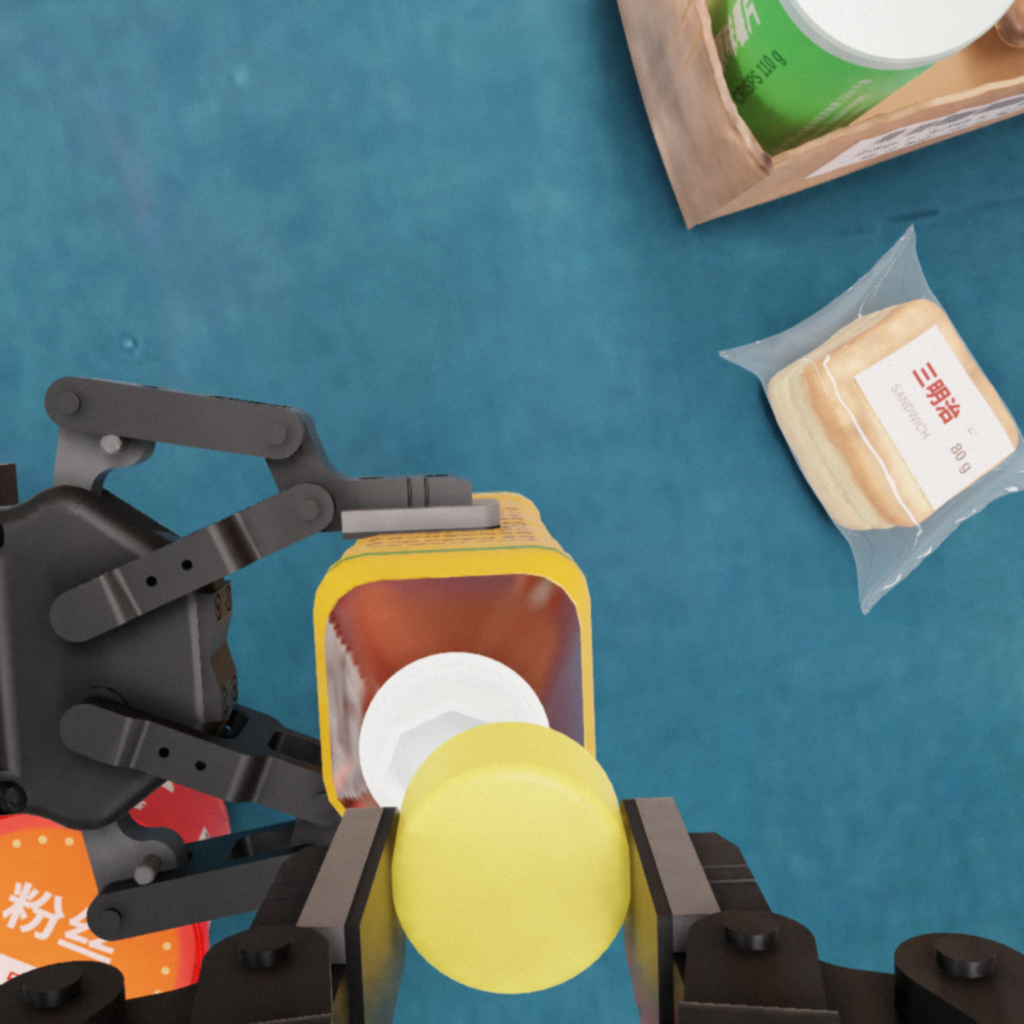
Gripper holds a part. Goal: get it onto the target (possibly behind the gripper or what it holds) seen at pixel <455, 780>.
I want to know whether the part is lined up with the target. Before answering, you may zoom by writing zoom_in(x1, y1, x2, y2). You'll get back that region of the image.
zoom_in(230, 514, 740, 1024)
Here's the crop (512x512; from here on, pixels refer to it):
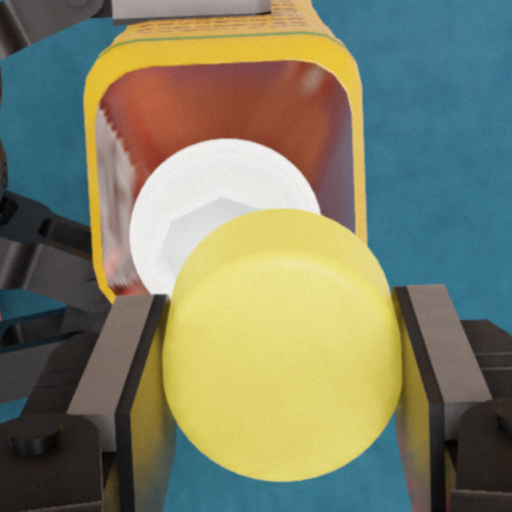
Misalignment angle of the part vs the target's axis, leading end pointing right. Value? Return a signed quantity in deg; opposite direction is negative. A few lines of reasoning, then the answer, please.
Leading end at (281, 315)
10 mm back along its center line: (282, 346)
If it were straight, that would be at (284, 344)
The difference has a component of 1.8 px left
At about 7.67 px/mm, that's 1.8 / 7.67 = 0.2 mm
Its rear end leans asin(0.2 / 10) = 1° that way, so its leading end points right
Answer: +1
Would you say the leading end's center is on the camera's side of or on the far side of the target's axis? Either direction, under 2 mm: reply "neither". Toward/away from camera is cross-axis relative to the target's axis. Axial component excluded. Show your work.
Leading end at (281, 315), target at (226, 267)
Gap along the axis ≈ 19.3 mm
Pushed straight on, it lands at (276, 269)
Its miss has a component of 3.8 px away from the camera
Scale that way ≈ 6.25 px/mm
Offset = 3.8 / 6.25 = 0.6 mm
Answer: neither
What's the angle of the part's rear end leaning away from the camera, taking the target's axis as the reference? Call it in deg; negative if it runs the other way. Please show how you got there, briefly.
If it were straight, the part would be seen about 21° from end-on
It's seen about 23° from end-on
Its rear end leans 23 - 21 = 2° away from the camera, so its leading end points towards the camera
Answer: +2
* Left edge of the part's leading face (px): (169, 320)
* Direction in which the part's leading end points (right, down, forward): [-0.02, -0.13, 0.99]
